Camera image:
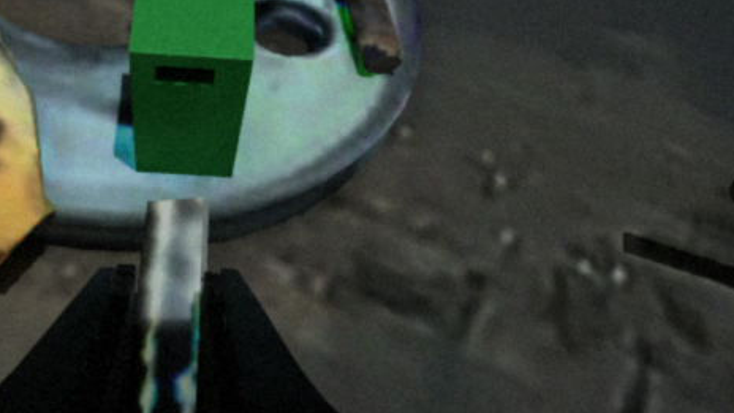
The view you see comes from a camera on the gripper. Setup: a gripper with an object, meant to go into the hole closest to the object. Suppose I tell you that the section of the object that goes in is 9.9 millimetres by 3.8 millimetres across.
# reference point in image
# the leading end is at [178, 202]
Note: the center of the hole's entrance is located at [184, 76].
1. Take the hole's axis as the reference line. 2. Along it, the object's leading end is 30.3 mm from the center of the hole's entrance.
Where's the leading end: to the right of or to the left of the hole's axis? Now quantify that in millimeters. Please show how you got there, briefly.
Leading end at [178, 202], hole at [184, 76]
Gap along the axis ≈ 30.3 mm
Pushed straight in, it lands at [188, 56]
Its miss has a component of 2.7 px right
Scale that way ≈ 5.2 px/mm
Offset = 2.7 / 5.2 = 0.5 mm
Answer: Right, 0.5 mm

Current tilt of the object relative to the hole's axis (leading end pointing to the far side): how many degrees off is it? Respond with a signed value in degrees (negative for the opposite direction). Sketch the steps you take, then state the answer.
If it were straight, the object would be seen about 64° from end-on
It's seen about 70° from end-on
Its rear end leans 70 - 64 = 6° to the far side, so its leading end points to the near side
Answer: -6

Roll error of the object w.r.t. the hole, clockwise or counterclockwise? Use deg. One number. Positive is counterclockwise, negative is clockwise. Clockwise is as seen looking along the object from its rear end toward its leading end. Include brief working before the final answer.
Across its leading end, its midline runs from [151, 204] to [206, 201]
Matched to the hole, that would run from [149, 200] to [207, 204]
So it's rolled about 20° counterclockwise
Answer: 20

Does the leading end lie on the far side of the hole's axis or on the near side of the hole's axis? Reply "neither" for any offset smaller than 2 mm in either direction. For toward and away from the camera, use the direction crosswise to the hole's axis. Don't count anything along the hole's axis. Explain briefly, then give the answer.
Leading end at [178, 202], hole at [184, 76]
Gap along the axis ≈ 30.3 mm
Pushed straight in, it lands at [188, 56]
Its miss has a component of 20.1 px to the near side
Scale that way ≈ 3.17 px/mm
Offset = 20.1 / 3.17 = 6.3 mm
Answer: Near side

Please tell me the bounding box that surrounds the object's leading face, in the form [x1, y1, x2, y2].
[146, 196, 209, 208]

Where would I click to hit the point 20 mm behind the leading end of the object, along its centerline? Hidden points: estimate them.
[168, 330]

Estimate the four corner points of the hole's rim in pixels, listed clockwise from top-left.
[153, 65], [215, 69], [213, 87], [153, 83]

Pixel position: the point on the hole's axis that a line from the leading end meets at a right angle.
[173, 219]

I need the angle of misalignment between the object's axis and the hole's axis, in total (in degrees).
6°
